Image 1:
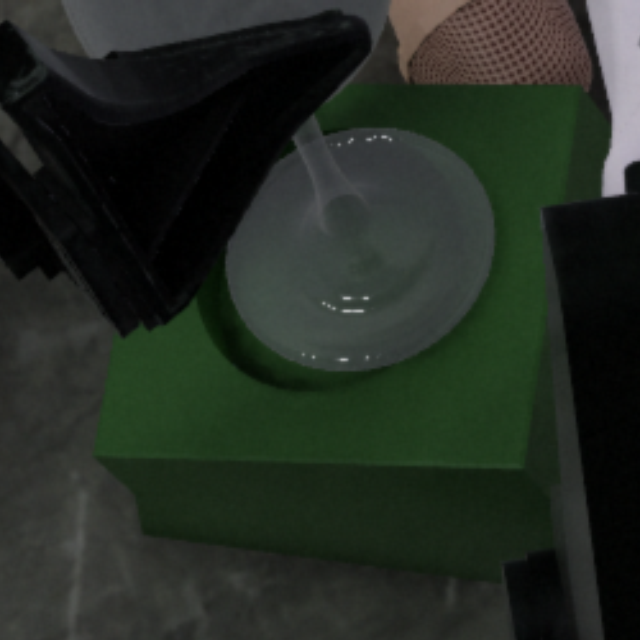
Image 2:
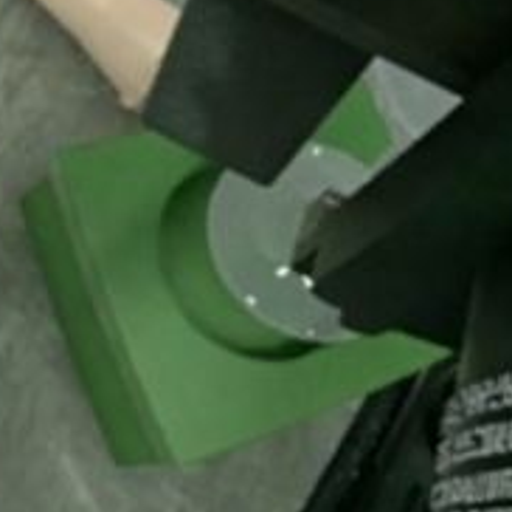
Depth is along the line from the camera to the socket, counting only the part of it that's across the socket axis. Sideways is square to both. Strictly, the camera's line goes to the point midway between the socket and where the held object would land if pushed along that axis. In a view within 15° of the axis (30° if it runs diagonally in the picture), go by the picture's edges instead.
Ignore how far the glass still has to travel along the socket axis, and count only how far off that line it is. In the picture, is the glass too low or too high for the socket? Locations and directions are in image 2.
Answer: It's too high in the picture.
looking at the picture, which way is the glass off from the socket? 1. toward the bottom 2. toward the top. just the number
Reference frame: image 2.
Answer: 2
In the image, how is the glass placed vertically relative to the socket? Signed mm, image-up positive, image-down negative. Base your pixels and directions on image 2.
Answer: +5.0 mm
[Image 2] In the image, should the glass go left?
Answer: Yes
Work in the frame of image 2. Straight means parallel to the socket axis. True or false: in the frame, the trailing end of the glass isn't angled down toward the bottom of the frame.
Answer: True
